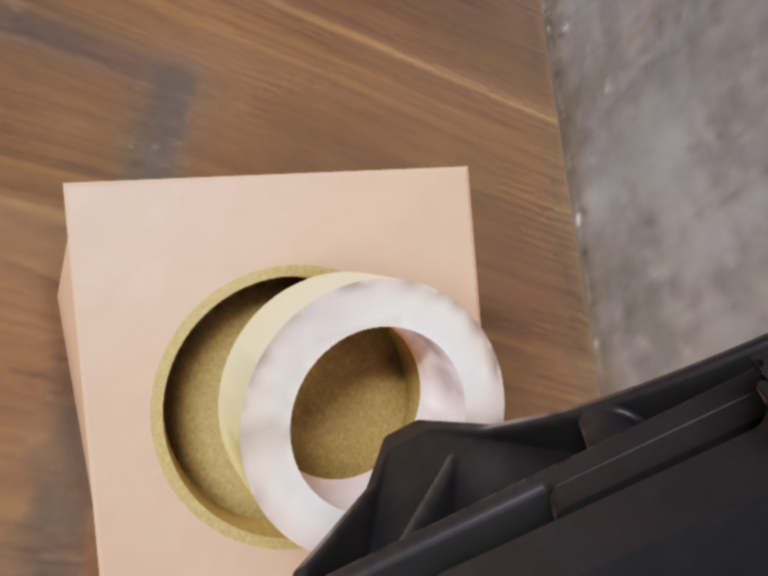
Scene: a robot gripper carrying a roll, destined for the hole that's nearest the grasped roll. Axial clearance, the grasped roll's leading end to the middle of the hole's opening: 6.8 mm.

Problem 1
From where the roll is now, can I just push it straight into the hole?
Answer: No. Tilt the roll's rear end 7 degrees left and 5 degrees toward the top of the picture, pivoting on its leading end. Shift the roll 11.5 mm left and 3.1 mm toward the bottom of the picture. Then slide it straight in.
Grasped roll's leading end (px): (345, 397)
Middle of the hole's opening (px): (299, 406)
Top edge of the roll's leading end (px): (348, 271)
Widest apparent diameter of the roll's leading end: 255 px
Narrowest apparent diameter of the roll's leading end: 229 px
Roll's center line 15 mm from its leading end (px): (365, 410)
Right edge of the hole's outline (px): (422, 400)
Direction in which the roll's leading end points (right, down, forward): [-0.40, -0.08, 0.91]
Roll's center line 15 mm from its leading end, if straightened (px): (358, 405)
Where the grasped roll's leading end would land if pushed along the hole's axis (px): (339, 393)
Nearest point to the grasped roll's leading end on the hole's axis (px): (304, 410)
